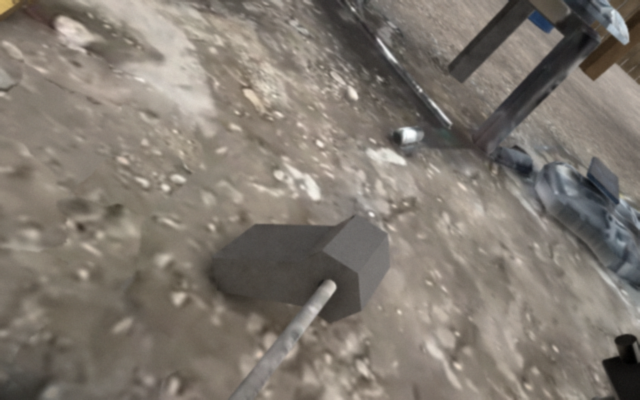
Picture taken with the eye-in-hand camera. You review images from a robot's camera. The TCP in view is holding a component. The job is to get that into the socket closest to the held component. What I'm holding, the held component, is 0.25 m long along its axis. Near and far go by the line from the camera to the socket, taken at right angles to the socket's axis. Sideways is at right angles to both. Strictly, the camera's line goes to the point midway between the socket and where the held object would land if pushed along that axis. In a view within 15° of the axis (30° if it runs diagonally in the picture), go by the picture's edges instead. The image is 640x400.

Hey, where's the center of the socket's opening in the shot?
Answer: [326, 288]
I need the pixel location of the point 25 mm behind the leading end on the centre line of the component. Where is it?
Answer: [311, 307]
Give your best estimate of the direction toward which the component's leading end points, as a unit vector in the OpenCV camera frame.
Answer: [0.39, -0.33, 0.86]
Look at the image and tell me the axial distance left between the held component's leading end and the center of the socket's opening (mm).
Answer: 3.2
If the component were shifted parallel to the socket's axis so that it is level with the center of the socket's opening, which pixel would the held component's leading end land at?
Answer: [331, 283]
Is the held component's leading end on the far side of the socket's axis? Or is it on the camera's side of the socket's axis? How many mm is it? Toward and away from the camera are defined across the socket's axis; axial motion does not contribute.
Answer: 5.2 mm to the camera's side
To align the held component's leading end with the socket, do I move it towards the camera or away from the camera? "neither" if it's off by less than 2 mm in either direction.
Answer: Away
